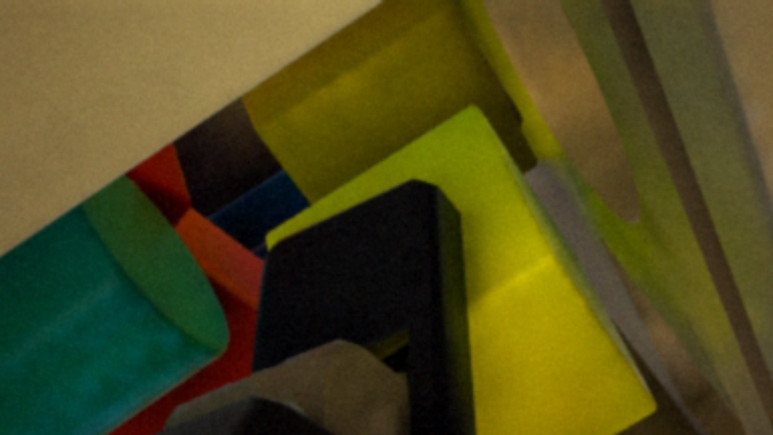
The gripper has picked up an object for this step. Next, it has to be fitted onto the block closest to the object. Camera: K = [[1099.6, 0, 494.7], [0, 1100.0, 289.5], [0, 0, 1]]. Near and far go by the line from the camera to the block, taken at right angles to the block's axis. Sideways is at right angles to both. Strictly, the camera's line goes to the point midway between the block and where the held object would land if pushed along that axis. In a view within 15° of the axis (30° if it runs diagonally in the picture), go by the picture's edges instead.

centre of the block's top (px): [408, 150]
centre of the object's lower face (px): [428, 244]
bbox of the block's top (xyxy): [253, 1, 542, 279]
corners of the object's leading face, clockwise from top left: [262, 232], [474, 99], [576, 254], [391, 365]
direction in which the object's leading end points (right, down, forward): [-0.27, -0.64, 0.72]
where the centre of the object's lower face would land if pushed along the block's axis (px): [400, 196]
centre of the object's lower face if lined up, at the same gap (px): [438, 196]
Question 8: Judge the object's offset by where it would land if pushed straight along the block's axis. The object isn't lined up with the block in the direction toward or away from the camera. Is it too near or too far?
Too far
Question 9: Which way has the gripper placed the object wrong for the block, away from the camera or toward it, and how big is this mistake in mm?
Away from the camera, 5.6 mm.
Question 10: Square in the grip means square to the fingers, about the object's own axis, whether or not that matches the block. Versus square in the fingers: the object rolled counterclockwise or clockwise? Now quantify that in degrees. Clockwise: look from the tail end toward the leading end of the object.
clockwise, 1°
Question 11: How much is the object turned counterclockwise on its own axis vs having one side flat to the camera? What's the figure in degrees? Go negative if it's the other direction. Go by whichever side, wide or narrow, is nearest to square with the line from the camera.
+14
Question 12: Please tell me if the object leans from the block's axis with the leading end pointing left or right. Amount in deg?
right, 7°
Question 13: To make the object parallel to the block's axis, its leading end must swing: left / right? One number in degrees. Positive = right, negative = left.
-7
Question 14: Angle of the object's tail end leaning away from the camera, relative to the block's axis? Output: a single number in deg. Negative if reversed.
+1
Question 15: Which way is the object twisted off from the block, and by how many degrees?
Counterclockwise, 4°
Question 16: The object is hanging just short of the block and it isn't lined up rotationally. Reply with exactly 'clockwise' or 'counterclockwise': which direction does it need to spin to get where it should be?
clockwise
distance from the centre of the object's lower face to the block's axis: 7.0 mm
